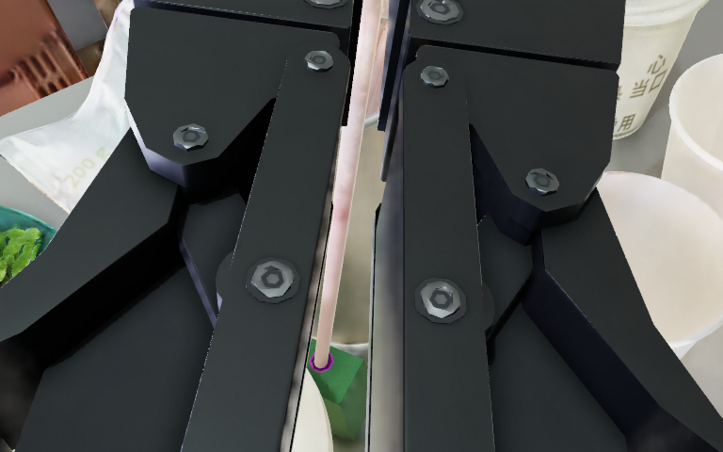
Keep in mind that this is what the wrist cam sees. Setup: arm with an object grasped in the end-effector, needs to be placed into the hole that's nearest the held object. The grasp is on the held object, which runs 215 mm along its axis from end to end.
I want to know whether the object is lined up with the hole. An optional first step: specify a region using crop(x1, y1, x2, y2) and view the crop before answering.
crop(260, 320, 360, 420)
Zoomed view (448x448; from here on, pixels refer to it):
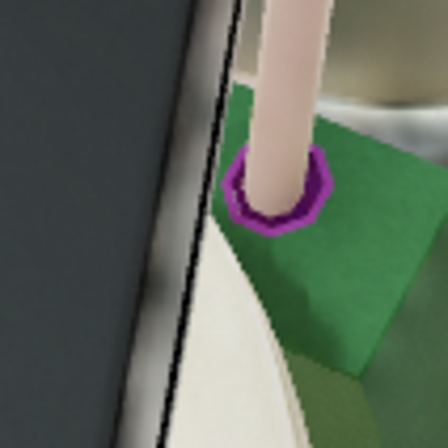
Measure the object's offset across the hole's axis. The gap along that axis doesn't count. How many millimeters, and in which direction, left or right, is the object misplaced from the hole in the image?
0.6 mm, left
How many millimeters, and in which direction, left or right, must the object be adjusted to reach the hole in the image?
0.6 mm, right
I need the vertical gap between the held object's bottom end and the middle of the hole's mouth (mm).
1.5
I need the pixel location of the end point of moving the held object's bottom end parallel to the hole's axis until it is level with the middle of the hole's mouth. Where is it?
[275, 198]
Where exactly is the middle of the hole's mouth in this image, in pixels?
[277, 184]
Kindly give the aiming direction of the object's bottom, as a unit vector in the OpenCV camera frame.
[-0.11, 0.60, 0.79]
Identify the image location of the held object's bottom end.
[272, 191]
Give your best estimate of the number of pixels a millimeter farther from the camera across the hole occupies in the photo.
9.2
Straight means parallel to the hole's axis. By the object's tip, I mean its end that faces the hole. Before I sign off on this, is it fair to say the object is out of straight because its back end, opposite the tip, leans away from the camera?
No
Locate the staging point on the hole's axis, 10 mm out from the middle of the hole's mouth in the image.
[260, 135]
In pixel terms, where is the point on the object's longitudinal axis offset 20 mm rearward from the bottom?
[286, 94]
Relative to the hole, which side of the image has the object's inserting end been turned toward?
Left
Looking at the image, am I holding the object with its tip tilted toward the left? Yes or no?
Yes
